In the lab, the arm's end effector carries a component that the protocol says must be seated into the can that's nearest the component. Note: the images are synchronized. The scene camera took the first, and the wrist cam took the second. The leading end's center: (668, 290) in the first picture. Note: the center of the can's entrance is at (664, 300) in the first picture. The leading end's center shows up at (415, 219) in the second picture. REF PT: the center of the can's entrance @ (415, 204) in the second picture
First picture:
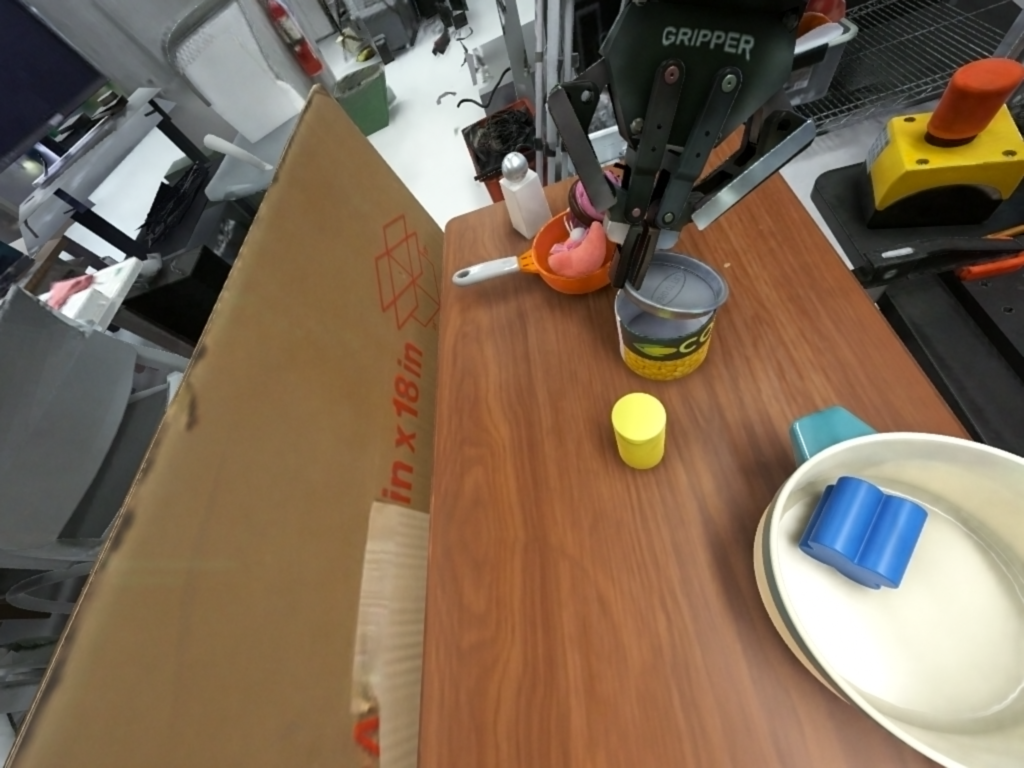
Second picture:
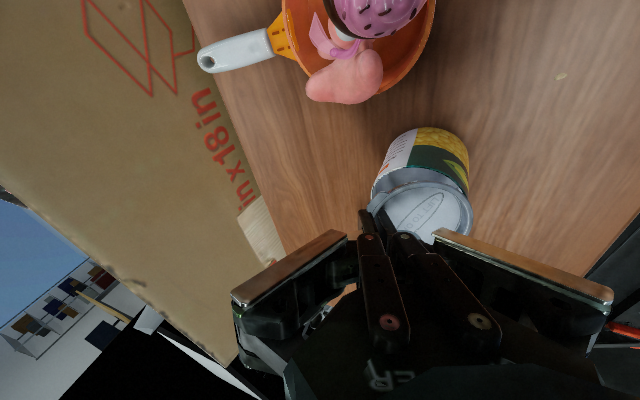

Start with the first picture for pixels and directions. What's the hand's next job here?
Swing the component's rear end 16 deg left and 17 deg to the near side, pivoting on its leading end. Shift the component 2.1 mm left and 2.6 mm to the far side. Then push it straight in.
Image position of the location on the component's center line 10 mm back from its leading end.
(673, 277)
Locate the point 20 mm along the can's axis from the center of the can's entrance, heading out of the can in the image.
(665, 279)
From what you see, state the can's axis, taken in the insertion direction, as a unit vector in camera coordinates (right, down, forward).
[0.31, 0.47, 0.83]
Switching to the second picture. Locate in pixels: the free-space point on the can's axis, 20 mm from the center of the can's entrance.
(411, 224)
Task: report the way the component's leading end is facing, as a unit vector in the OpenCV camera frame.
[0.08, -0.50, 0.86]
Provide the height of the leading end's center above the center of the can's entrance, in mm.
12.0
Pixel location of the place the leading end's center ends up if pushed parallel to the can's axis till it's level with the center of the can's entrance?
(417, 207)
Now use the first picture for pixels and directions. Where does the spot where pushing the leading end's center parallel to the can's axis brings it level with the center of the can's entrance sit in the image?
(667, 302)
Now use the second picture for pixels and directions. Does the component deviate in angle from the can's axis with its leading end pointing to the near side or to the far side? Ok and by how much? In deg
13 deg to the far side
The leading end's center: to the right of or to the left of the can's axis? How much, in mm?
1.6 mm right
